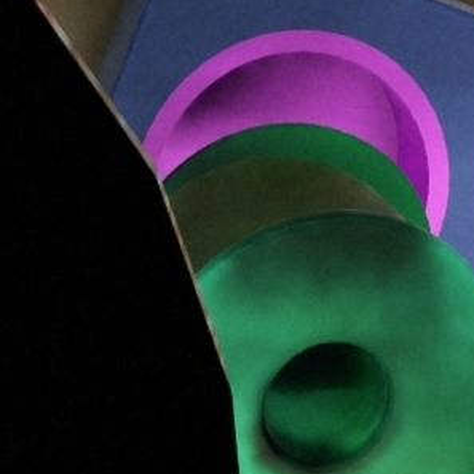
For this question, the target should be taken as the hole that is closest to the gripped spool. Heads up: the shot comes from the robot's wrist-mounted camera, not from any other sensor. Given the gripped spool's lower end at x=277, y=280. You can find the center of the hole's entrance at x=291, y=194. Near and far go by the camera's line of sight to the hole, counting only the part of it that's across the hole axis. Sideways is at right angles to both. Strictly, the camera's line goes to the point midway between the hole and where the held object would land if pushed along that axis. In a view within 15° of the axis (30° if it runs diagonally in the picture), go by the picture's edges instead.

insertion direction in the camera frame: [-0.14, -0.20, 0.97]
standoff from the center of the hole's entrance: 36.3 mm
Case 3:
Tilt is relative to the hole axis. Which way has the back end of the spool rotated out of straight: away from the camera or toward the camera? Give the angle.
Away from the camera, 4°
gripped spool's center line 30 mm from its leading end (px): x=321, y=378
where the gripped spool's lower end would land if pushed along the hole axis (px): x=243, y=206
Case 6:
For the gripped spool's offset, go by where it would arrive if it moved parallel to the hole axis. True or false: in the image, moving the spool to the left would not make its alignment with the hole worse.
False
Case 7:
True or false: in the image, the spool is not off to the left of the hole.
False
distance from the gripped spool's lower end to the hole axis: 8.8 mm
